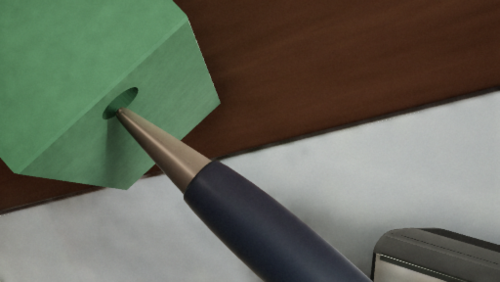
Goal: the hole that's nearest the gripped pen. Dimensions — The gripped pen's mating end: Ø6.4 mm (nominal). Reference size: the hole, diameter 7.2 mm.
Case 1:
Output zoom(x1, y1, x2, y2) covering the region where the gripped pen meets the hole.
zoom(70, 40, 310, 280)
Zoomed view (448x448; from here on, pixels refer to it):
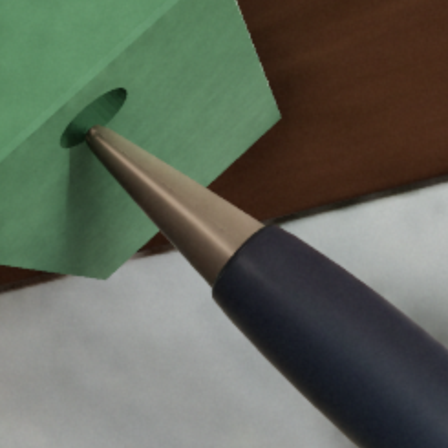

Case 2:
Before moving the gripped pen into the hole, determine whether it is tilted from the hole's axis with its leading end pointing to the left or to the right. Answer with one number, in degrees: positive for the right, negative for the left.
-6

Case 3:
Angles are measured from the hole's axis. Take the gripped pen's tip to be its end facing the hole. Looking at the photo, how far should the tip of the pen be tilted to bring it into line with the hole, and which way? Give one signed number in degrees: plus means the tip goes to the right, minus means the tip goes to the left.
6°

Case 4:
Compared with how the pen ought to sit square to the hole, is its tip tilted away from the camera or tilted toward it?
Away from the camera

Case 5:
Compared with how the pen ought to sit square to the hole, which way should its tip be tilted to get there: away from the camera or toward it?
Toward it

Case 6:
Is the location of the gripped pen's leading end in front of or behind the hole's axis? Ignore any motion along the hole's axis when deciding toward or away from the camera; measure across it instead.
in front

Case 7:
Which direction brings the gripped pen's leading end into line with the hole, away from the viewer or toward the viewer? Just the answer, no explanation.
away

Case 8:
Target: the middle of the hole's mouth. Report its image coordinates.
[93, 118]

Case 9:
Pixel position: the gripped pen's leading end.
[89, 130]

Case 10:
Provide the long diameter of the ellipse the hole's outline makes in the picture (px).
86 px

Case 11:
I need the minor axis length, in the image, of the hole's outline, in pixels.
27 px

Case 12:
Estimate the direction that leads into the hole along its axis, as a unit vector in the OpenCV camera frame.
[-0.69, -0.72, 0.11]

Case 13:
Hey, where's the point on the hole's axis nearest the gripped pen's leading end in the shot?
[101, 126]

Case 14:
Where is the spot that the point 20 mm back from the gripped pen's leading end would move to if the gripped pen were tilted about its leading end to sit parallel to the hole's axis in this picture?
[252, 306]

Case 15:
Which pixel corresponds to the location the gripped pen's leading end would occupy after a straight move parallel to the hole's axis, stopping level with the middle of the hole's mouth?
[82, 122]
